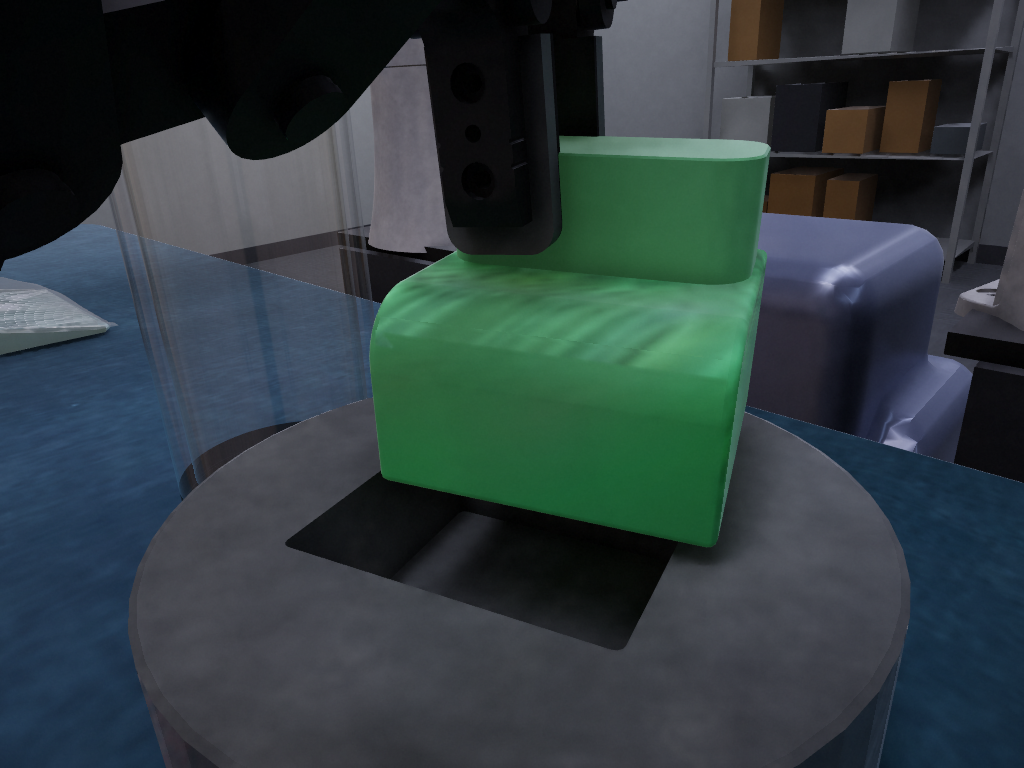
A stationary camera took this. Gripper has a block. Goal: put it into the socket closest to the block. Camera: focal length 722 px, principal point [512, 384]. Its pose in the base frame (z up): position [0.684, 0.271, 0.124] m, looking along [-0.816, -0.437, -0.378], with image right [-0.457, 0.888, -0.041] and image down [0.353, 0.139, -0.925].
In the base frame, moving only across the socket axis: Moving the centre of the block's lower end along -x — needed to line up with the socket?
no

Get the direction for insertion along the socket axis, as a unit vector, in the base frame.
[0.00, 0.00, -1.00]

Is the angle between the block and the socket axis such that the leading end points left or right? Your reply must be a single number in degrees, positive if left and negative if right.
1

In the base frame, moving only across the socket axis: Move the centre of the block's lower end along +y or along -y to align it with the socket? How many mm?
-y, 5.6 mm

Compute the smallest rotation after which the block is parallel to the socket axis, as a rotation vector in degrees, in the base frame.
[3, -2, 0]

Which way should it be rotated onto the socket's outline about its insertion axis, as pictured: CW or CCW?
CW

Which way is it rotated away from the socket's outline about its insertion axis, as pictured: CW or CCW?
CCW

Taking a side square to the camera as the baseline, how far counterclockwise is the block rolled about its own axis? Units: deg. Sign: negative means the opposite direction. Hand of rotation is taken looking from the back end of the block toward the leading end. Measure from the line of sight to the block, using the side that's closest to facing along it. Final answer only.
-16

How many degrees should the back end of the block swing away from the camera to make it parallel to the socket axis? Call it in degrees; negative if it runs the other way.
3

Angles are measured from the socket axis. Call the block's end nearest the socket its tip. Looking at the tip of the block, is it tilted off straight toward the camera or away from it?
Away

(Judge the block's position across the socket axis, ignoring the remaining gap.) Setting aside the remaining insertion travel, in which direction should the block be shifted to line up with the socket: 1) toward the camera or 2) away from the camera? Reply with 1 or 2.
1
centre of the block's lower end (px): [580, 438]
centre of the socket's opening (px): [515, 501]
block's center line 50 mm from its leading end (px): [586, 205]
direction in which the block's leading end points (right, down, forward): [0.02, 0.91, 0.42]
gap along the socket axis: 5.8 mm
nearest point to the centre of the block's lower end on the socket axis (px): [514, 476]
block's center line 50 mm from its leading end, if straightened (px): [578, 203]
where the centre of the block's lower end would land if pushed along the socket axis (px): [580, 462]
